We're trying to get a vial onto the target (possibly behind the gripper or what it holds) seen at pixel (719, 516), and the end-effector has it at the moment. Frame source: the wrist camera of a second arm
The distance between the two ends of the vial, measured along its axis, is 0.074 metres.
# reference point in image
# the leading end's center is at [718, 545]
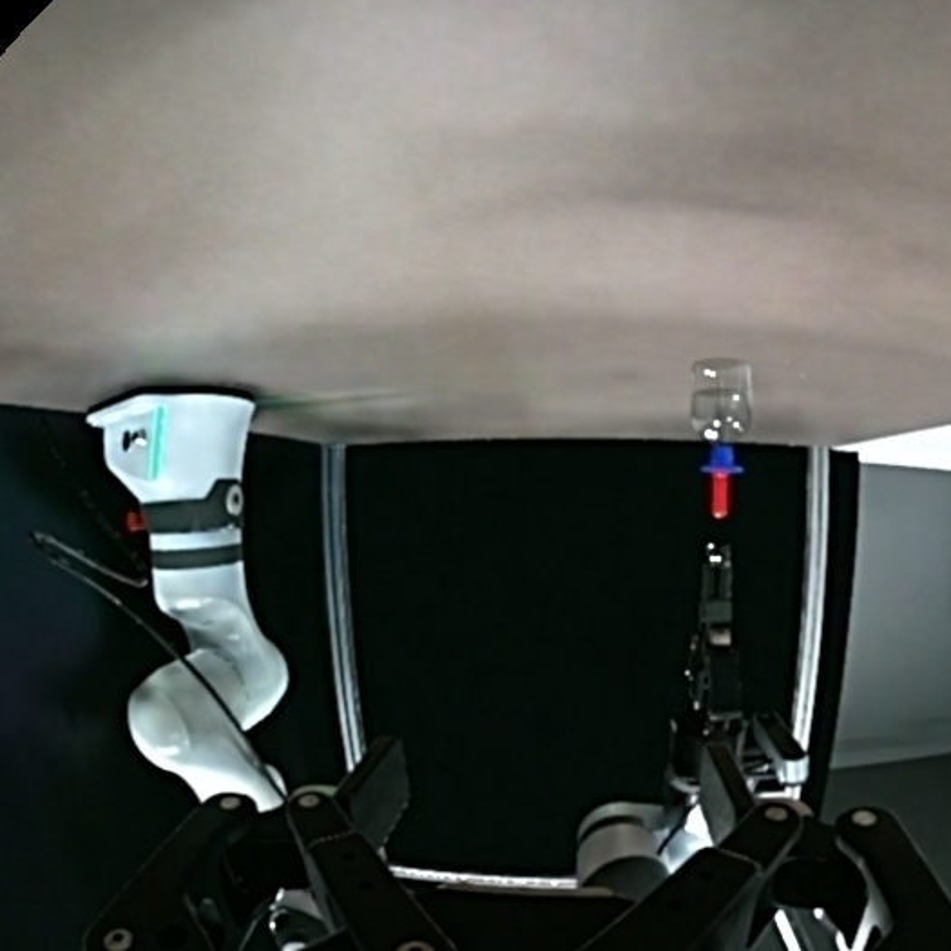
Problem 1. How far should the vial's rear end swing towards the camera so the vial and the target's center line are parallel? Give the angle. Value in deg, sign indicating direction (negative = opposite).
0
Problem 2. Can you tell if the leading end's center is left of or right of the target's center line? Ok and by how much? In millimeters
1 mm left
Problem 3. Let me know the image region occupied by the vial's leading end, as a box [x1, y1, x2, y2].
[705, 544, 730, 546]
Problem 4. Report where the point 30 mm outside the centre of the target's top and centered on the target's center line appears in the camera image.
[718, 548]
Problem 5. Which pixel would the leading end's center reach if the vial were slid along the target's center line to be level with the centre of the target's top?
[718, 516]
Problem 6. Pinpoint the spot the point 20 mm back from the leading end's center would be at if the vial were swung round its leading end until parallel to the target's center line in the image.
[717, 566]
